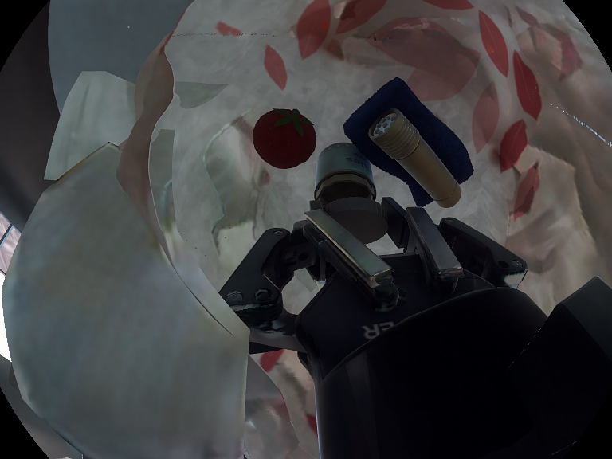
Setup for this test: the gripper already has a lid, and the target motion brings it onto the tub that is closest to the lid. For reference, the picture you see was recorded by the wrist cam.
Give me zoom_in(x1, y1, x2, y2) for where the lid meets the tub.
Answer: zoom_in(290, 160, 400, 270)
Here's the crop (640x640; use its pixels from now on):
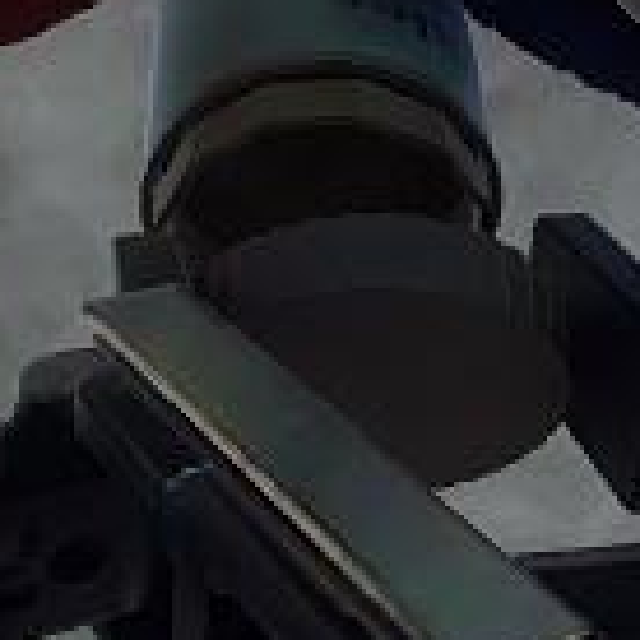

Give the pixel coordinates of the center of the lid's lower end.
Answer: (368, 336)

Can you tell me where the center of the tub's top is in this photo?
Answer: (324, 252)

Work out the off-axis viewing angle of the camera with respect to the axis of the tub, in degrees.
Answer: 43.0

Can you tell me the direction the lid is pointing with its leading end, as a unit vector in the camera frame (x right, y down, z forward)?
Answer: [0.08, -0.86, 0.50]

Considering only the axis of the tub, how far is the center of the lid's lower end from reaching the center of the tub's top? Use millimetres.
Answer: 9.1 mm

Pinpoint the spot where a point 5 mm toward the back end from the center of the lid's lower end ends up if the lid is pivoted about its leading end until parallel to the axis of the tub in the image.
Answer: (370, 367)

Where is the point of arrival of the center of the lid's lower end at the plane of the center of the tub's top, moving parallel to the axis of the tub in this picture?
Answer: (364, 284)

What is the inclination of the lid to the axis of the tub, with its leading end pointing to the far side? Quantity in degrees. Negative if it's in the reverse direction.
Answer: -10.2

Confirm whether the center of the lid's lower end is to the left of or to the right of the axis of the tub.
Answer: right

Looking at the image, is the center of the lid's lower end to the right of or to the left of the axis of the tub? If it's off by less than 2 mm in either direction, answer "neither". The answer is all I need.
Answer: right

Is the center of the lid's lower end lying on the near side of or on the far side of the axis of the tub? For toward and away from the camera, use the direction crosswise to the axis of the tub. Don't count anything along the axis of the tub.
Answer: far side

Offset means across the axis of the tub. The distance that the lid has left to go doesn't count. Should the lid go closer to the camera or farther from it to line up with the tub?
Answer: Closer

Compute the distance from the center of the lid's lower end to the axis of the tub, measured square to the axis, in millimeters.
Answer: 7.6
